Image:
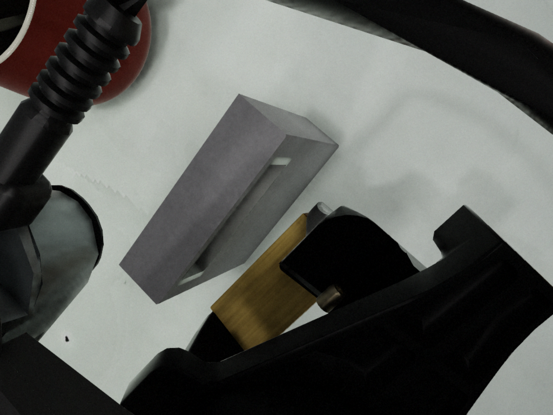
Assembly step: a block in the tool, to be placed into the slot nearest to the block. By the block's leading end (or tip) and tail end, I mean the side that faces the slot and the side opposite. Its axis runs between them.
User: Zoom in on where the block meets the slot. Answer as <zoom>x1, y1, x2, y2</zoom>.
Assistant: <zoom>100, 90, 370, 360</zoom>
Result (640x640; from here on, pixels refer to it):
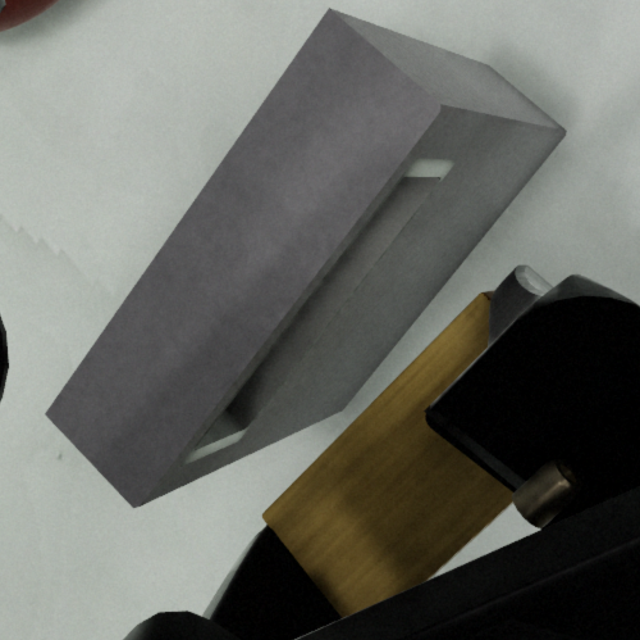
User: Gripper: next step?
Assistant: Tilt the block's tail end 5.4° toward the top of the picture, pivoting on its leading end. Shift the block 3.2 mm toward the top of the picture and 4.7 mm nearer to the camera. Then push it straight in.
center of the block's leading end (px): [382, 402]
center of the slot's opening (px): [317, 314]
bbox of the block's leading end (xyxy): [258, 285, 508, 516]
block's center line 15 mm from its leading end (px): [439, 467]
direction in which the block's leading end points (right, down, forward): [-0.65, -0.72, 0.22]
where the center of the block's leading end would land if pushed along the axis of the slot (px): [309, 332]
